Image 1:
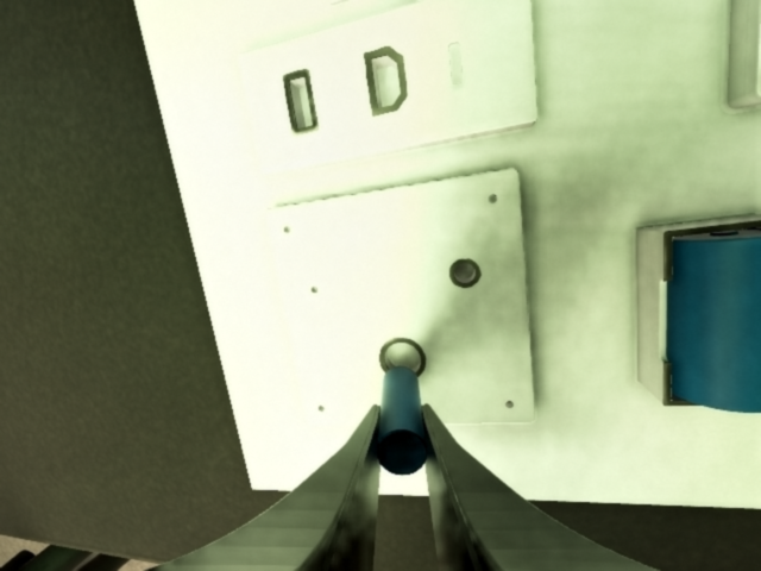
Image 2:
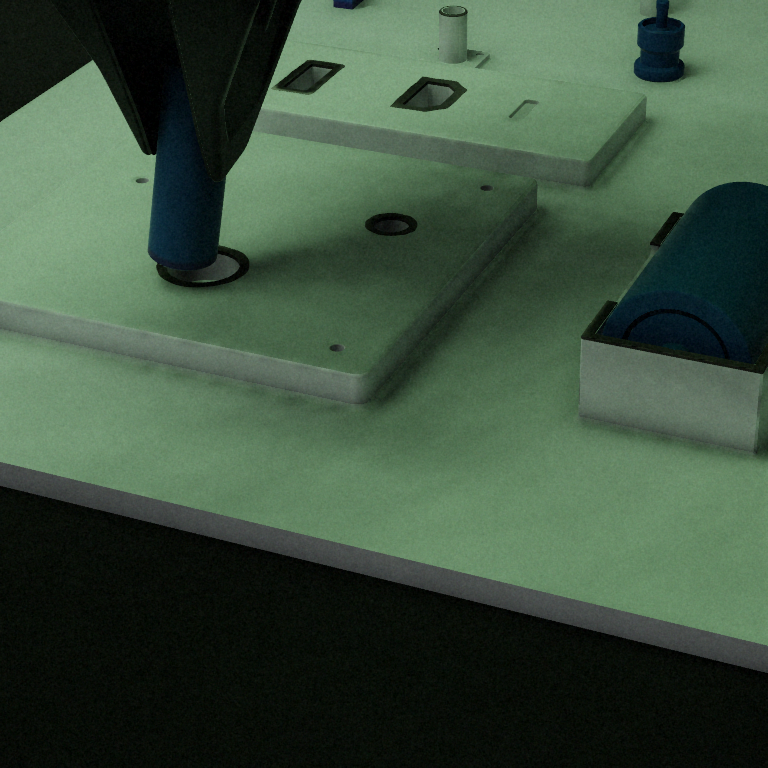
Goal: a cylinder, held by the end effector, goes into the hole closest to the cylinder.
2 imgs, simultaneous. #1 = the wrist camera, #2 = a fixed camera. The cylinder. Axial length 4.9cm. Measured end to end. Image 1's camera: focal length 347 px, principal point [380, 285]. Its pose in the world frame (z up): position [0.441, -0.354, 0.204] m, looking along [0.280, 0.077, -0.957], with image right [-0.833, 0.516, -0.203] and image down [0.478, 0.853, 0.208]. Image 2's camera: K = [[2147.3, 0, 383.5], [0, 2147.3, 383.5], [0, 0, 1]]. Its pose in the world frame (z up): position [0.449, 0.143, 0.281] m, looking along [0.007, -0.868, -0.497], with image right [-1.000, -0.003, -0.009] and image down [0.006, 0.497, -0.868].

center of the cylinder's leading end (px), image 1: [400, 382]
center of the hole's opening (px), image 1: [402, 360]
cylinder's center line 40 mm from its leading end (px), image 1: [401, 436]
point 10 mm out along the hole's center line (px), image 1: [399, 369]
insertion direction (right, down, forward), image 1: [0.20, -0.21, 0.96]
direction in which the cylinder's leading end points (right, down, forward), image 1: [0.05, -0.18, 0.98]
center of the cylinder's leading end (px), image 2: [182, 254]
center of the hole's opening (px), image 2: [203, 265]
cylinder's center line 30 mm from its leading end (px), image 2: [194, 137]
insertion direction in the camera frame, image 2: [0.01, 0.87, 0.50]
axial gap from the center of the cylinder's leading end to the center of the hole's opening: 6.4 mm
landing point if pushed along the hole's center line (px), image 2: [183, 279]
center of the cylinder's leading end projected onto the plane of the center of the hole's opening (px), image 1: [402, 375]
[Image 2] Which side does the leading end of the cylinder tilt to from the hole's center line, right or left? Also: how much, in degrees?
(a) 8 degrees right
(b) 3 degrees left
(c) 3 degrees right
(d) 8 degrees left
d
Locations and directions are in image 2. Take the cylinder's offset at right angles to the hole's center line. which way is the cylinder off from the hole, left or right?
left
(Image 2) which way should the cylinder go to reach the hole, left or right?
right
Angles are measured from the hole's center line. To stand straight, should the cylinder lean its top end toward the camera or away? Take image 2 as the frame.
away
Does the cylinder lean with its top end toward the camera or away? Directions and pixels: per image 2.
toward
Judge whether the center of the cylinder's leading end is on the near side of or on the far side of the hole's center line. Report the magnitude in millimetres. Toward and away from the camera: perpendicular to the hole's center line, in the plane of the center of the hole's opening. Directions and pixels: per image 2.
near side, 6.3 mm
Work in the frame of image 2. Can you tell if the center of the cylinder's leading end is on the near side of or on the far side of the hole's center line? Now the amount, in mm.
near side, 6.3 mm
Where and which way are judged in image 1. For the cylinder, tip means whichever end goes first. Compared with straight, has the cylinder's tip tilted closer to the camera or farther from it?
Farther from the camera.
